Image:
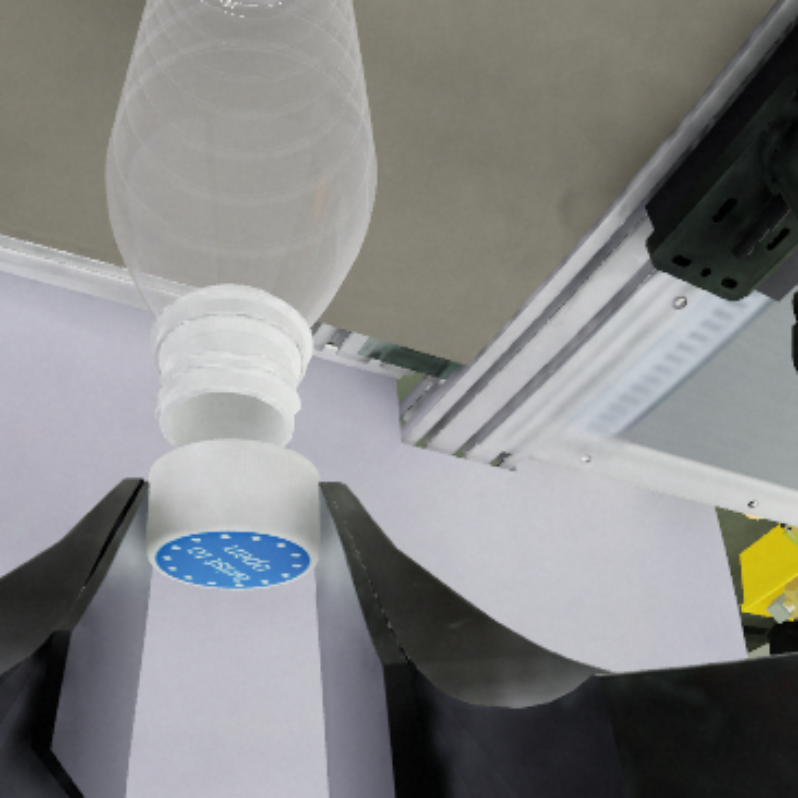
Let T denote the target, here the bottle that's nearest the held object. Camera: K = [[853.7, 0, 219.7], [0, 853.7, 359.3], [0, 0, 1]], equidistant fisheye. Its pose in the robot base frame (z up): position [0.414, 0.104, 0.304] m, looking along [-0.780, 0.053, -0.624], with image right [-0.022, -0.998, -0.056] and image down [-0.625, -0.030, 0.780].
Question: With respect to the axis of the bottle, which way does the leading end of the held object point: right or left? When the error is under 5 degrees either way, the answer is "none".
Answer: none

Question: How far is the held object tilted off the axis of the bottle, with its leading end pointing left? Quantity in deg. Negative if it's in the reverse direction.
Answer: 2

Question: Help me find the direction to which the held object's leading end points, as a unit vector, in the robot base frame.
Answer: [0.06, 0.03, -1.00]

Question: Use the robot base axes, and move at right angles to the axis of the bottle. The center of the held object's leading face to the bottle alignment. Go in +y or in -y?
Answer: +y

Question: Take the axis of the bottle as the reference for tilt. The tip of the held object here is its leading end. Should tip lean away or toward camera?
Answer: away

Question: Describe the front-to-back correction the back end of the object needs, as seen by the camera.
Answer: Leaning toward the camera

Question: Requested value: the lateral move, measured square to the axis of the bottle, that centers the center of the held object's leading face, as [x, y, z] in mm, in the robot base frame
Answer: [0.2, 2.0, 0.0]

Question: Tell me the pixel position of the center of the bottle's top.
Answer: (226, 428)

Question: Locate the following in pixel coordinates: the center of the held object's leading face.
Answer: (234, 481)

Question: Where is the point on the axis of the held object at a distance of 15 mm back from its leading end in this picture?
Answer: (232, 559)

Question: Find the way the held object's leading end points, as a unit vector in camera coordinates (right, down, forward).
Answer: [0.03, -0.81, 0.58]

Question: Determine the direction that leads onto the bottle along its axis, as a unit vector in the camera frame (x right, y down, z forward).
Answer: [0.06, -0.78, 0.62]

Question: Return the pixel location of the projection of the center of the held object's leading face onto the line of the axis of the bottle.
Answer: (223, 480)
